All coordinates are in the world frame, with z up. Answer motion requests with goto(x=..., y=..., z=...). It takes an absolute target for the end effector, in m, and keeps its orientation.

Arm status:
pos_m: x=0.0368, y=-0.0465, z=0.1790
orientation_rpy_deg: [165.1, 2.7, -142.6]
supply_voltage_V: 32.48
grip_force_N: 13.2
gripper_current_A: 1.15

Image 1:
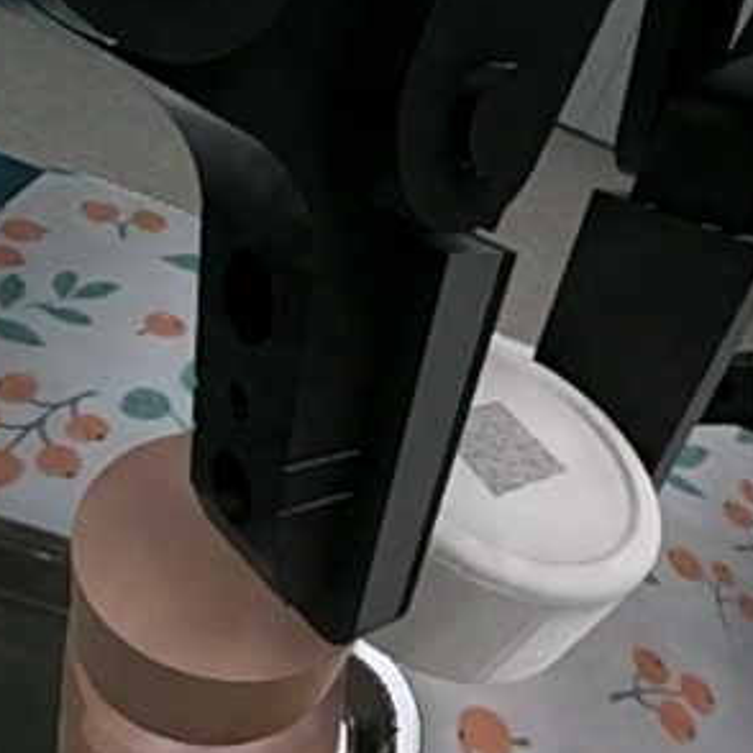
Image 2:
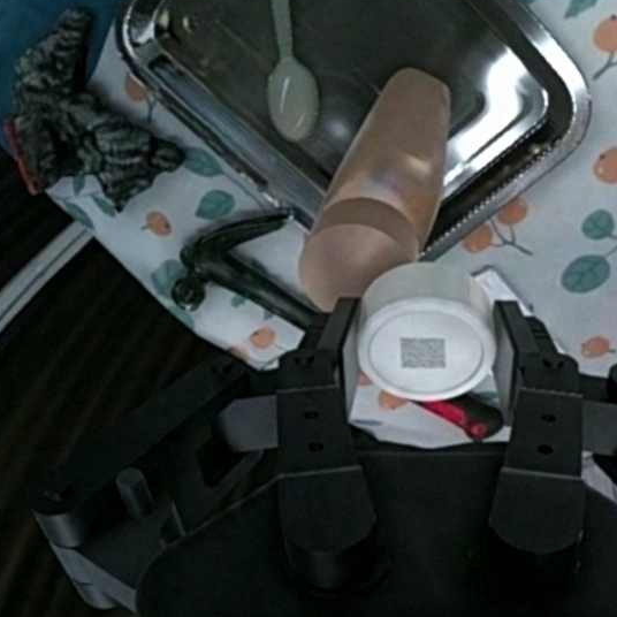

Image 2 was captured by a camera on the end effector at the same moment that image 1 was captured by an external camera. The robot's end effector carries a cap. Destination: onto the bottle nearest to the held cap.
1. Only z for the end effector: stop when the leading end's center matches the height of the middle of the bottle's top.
goto(x=0.0368, y=-0.0465, z=0.1754)
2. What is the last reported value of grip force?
13.2 N
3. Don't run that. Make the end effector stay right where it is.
goto(x=0.0368, y=-0.0465, z=0.1790)
